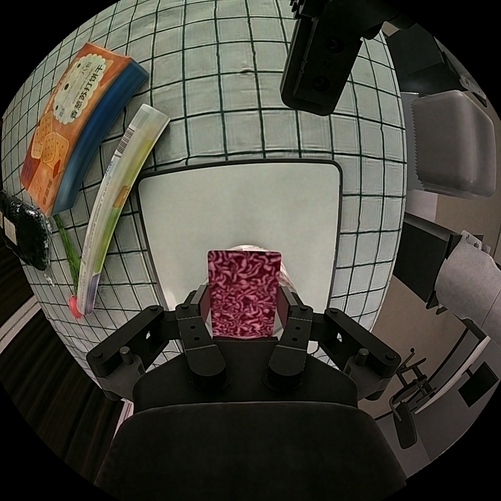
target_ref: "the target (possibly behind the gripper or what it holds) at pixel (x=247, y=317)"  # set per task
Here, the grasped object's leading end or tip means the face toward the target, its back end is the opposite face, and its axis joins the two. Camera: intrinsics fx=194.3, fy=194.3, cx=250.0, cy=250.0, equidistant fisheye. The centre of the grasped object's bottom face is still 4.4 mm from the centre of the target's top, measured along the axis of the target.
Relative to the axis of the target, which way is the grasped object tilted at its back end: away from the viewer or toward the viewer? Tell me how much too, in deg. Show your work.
Leading end at [242, 299]
10 mm back along its center line: [242, 306]
If it were straight, that would be at [242, 307]
The difference has a component of 0.8 px toward the viewer
At about 0.96 px/mm, that's 0.8 / 0.96 = 0.8 mm
Its back end leans asin(0.8 / 10) = 5° that way, so its leading end points away from the viewer
Final answer: 5 degrees toward
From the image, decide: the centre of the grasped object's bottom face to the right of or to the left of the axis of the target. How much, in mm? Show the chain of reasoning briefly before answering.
Leading end at [242, 299], target at [247, 317]
Gap along the axis ≈ 4.4 mm
Pushed straight on, it lands at [242, 296]
Its miss has a component of 4.0 px to the left
Scale that way ≈ 1.12 px/mm
Offset = 4.0 / 1.12 = 3.6 mm
Final answer: 3.6 mm left
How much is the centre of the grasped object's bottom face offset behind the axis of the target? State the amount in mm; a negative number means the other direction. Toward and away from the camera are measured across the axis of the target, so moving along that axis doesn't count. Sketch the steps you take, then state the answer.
Leading end at [242, 299], target at [247, 317]
Gap along the axis ≈ 4.4 mm
Pushed straight on, it lands at [242, 296]
Its miss has a component of 20.9 px toward the viewer
Scale that way ≈ 0.86 px/mm
Offset = 20.9 / 0.86 = 24.3 mm
Final answer: -24.3
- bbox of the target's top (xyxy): [193, 268, 301, 350]
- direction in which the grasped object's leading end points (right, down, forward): [-0.04, -0.30, 0.95]
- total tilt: 5 degrees
